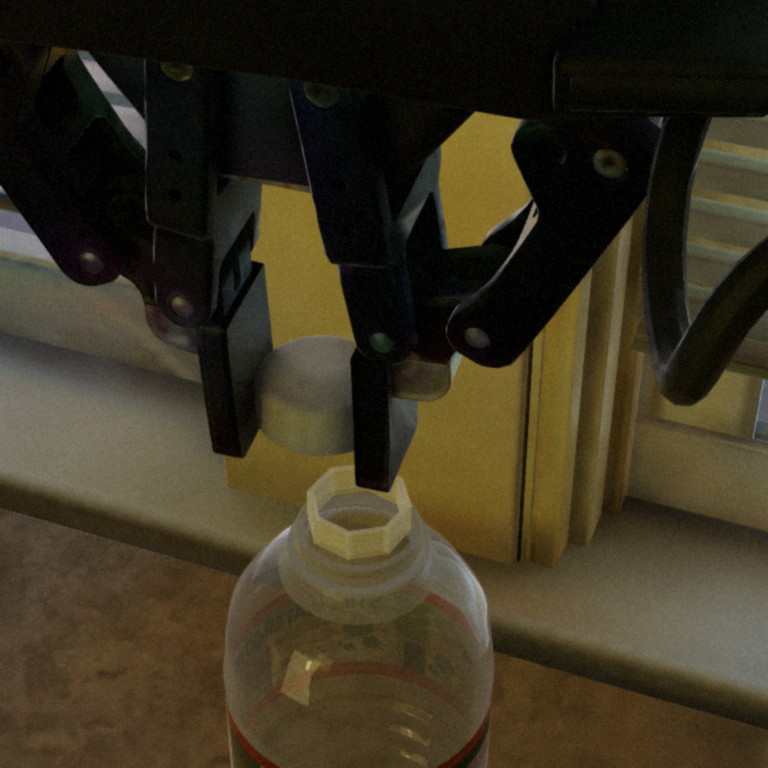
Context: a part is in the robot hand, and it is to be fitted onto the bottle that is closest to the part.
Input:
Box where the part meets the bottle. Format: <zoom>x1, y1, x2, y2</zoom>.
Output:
<zoom>190, 360, 450, 620</zoom>
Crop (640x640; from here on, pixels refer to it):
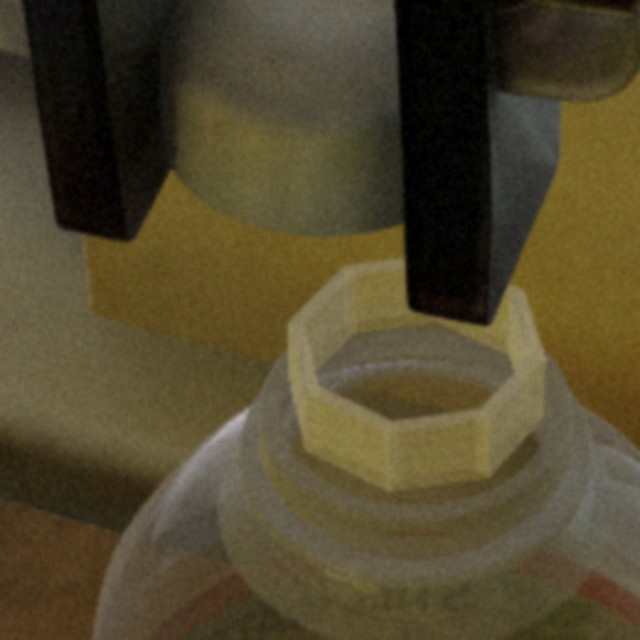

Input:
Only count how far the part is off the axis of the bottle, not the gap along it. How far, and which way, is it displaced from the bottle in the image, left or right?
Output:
7.5 mm left

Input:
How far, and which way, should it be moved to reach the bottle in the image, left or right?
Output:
7.5 mm right

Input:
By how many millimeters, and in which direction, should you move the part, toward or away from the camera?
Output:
6.4 mm toward the camera

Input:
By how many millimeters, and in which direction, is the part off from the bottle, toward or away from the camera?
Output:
6.4 mm away from the camera

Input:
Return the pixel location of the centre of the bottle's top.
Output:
(415, 340)

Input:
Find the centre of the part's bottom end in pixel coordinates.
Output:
(326, 128)

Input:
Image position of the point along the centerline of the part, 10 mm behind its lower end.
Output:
(324, 38)

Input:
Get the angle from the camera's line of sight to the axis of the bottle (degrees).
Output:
46°

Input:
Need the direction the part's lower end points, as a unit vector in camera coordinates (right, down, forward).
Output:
[-0.01, 0.77, 0.64]

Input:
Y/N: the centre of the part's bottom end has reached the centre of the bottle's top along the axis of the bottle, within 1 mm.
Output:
No

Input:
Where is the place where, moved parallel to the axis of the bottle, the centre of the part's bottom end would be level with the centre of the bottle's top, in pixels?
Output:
(329, 291)

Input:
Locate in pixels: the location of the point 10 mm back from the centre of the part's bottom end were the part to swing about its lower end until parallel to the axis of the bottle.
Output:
(324, 39)
